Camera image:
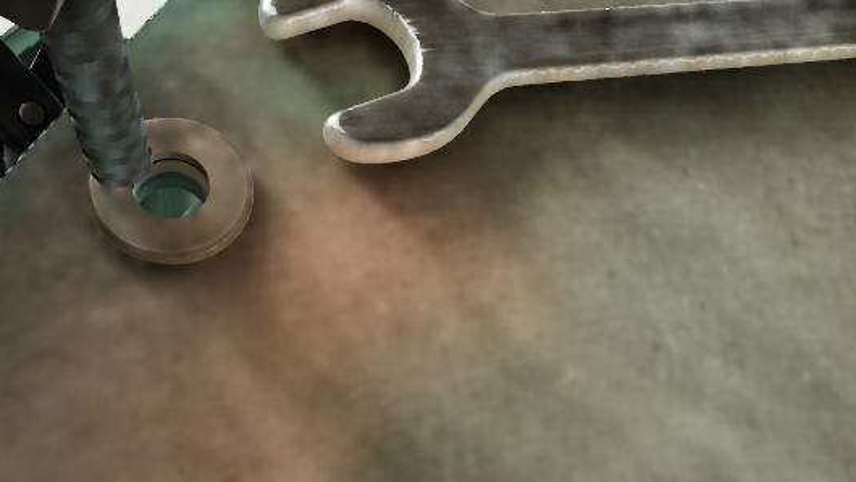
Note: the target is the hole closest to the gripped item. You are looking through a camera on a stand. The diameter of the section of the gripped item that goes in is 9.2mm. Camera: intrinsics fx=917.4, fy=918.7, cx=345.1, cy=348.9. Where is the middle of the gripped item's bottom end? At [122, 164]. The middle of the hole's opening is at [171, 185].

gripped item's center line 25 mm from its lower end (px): [80, 31]
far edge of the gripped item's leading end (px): [121, 138]
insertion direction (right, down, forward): [-0.17, 0.36, 0.92]
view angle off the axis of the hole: 31°
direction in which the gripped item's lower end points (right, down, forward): [-0.03, 0.44, 0.90]
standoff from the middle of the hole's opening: 2.9 mm
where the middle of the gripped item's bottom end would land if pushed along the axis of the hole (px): [123, 175]
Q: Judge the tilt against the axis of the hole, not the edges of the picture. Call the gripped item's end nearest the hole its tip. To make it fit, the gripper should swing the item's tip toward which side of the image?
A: Left
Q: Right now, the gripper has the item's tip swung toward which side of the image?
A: Right
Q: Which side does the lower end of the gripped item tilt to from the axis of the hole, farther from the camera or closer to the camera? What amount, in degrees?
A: closer, 6°
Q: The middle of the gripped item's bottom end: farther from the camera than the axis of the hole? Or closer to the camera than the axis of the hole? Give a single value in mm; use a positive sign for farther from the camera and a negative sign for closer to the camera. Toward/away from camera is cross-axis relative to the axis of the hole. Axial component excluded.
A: 1.7
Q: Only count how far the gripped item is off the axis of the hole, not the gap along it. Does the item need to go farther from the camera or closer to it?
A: Closer to the camera, by 1.7 mm.
